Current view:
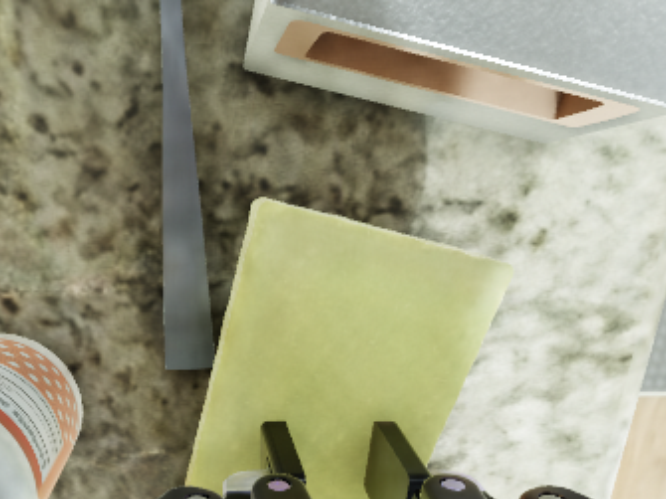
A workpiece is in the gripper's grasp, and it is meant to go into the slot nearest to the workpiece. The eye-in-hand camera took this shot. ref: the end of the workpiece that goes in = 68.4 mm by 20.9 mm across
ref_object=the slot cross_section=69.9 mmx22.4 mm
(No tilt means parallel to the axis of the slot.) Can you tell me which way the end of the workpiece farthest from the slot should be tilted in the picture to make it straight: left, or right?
Right
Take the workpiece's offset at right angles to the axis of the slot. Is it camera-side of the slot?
Yes.
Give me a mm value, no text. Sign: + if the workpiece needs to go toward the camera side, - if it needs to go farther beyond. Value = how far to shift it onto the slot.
-5
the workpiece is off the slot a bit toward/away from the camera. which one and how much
toward, 5 mm
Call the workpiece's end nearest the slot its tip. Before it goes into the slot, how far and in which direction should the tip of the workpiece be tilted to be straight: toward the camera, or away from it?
5° away from the camera
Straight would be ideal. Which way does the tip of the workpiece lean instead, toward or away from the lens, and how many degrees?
Toward the lens, 5°
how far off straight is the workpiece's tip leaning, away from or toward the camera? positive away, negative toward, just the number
-5°
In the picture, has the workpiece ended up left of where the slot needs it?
Yes
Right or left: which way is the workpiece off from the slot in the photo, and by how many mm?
Left, 6 mm
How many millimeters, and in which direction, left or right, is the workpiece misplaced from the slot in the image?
6 mm, left
